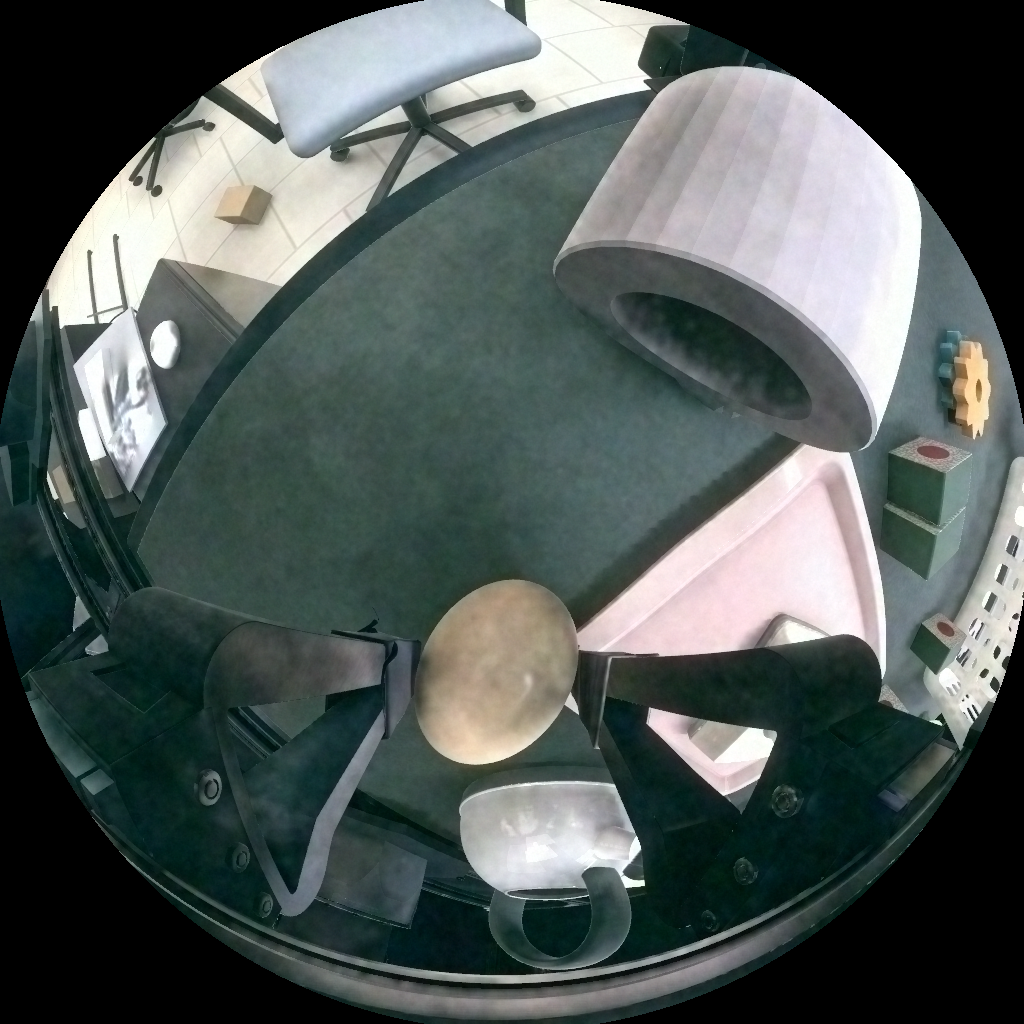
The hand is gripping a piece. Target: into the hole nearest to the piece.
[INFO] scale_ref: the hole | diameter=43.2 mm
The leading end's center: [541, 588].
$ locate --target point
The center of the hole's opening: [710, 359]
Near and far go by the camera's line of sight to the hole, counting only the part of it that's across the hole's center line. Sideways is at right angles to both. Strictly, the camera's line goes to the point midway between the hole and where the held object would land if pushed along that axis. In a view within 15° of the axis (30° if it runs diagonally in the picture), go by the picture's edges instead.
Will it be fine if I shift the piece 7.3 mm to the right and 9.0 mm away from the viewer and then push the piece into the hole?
Not yet. That move goes the wrong way. Tilt the piece's tail end 5 deg to the left and 12 deg away from the viewer, pivoting on its leading end. Move the piece 7.3 mm to the right and 9.0 mm toward the viewer. Then push it straight in.
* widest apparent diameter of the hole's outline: 228 px
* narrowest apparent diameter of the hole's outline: 68 px
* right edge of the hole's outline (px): [800, 419]
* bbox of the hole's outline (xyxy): [610, 292, 811, 420]
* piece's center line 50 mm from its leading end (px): [465, 725]
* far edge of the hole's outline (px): [695, 379]
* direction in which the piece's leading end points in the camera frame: [0.43, -0.90, -0.12]
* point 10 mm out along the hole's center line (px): [688, 403]
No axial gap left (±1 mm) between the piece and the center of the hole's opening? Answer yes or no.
no
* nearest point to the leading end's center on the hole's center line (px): [557, 620]
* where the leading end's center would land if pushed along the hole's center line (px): [673, 352]
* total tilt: 13 deg
